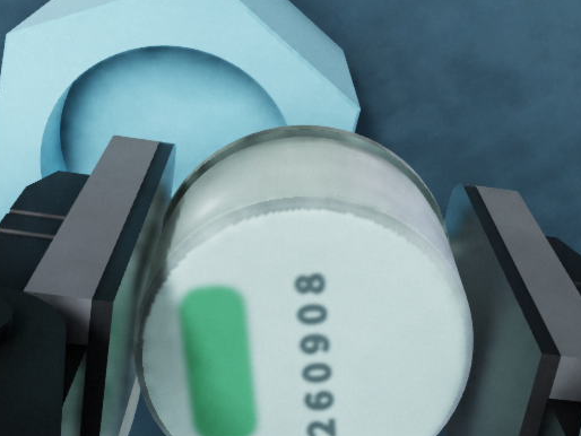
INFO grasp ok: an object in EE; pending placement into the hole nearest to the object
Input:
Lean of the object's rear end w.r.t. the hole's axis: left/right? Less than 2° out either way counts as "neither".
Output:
neither
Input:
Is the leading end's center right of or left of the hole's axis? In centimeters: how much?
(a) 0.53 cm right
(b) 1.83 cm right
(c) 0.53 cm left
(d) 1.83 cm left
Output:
b
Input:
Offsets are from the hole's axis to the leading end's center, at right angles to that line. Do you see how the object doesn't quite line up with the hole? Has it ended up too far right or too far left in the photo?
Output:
It's ended up too far right.
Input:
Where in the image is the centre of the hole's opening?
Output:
[169, 168]
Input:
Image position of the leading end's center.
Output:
[303, 263]
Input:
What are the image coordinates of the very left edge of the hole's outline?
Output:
[40, 153]
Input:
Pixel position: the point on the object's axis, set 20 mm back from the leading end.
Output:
[305, 358]
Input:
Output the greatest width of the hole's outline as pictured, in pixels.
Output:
256 px
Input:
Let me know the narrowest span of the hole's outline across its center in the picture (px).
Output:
234 px
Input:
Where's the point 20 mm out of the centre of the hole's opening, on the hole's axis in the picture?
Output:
[150, 227]
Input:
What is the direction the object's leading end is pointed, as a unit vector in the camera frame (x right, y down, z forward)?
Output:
[-0.06, -0.29, 0.95]
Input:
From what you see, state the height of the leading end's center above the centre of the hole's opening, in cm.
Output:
2.67 cm
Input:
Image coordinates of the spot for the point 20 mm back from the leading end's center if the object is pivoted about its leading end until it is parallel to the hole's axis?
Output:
[309, 360]
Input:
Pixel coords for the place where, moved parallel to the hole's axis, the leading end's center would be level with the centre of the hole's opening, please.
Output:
[298, 177]
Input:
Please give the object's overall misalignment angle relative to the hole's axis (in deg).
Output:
1°
